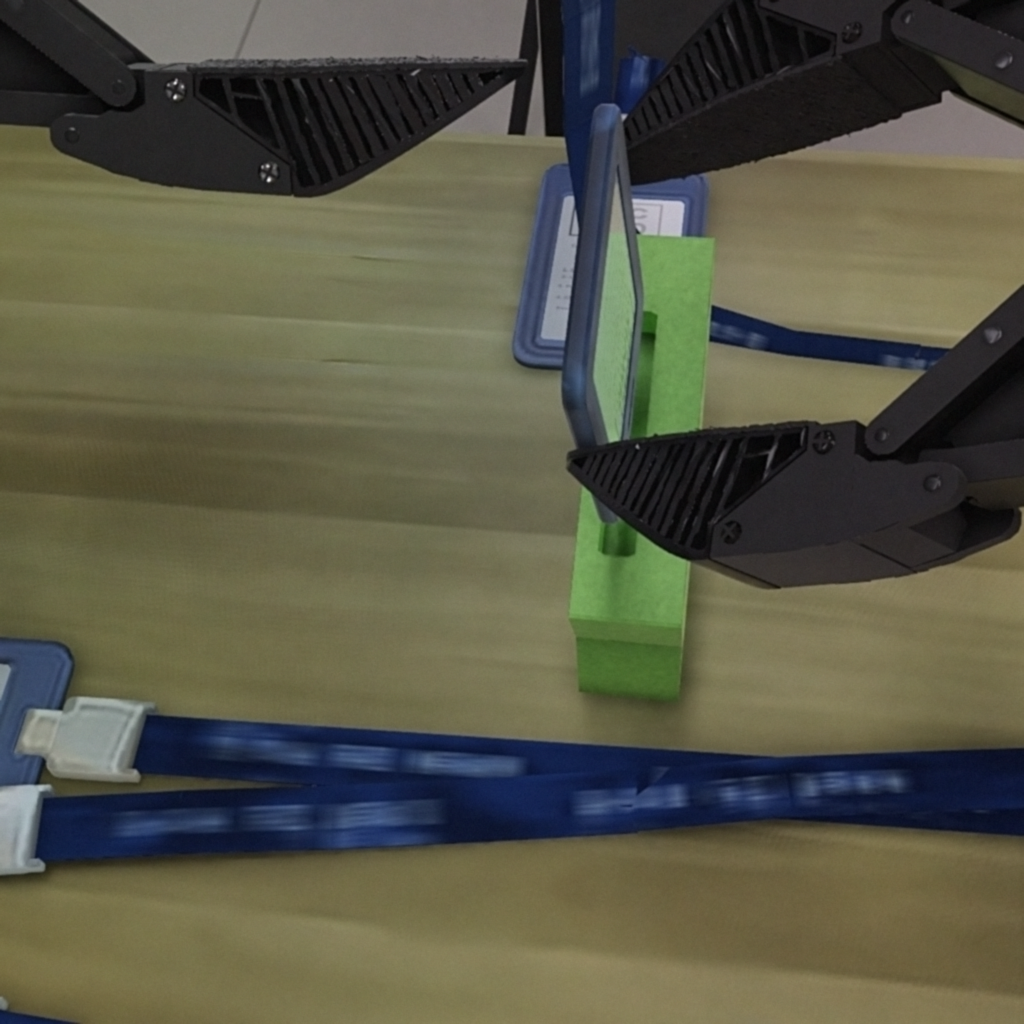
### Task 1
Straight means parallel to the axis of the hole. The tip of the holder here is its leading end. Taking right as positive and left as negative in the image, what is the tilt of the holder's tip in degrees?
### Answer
2°
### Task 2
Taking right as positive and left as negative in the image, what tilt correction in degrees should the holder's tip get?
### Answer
-2°
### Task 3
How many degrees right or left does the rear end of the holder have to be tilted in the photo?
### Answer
2° right.
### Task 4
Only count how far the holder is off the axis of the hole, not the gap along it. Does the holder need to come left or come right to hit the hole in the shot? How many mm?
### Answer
Right, 1 mm
